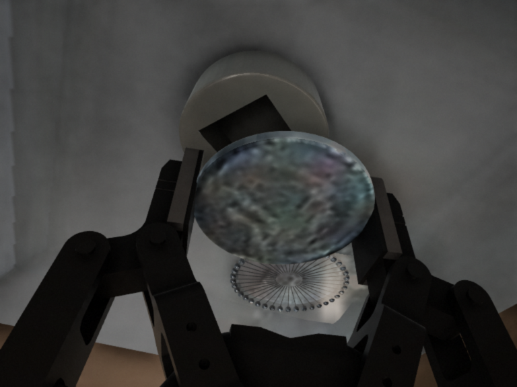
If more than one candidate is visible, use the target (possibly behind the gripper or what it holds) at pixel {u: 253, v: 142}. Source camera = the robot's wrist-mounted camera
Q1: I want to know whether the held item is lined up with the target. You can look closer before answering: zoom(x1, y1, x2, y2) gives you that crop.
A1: zoom(140, 30, 460, 350)
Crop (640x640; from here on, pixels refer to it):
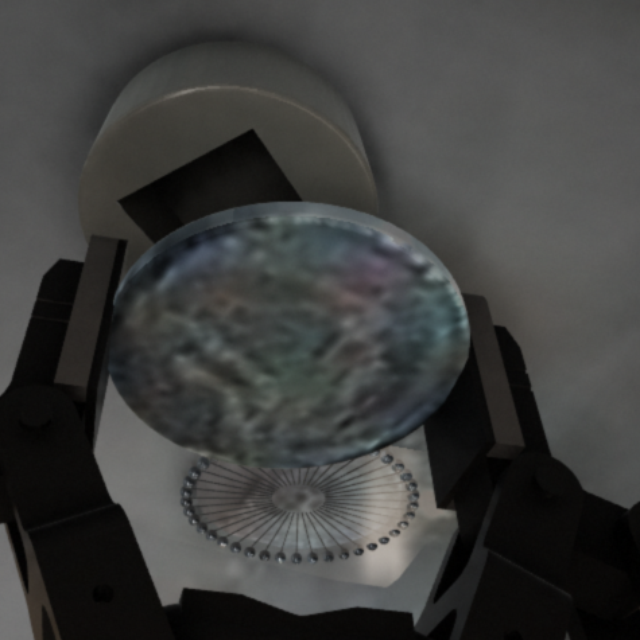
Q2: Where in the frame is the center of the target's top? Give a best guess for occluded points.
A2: (227, 224)
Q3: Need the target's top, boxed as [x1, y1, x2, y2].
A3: [77, 85, 380, 329]
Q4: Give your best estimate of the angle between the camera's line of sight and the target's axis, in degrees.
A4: 38 deg
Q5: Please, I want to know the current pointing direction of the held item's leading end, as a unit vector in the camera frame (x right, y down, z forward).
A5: [0.02, -0.70, 0.72]
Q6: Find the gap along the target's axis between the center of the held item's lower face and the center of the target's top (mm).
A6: 27.2 mm
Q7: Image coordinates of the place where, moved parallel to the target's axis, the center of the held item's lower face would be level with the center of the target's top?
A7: (284, 250)
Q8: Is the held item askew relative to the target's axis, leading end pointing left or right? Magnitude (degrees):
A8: left, 1 deg
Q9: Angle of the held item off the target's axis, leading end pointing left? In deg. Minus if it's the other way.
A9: 1
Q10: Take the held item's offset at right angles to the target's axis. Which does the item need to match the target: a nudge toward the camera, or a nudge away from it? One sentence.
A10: It needs a nudge toward the camera.
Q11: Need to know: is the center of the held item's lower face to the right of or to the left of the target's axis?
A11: right
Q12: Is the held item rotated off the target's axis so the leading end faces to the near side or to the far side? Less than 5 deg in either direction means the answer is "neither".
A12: neither
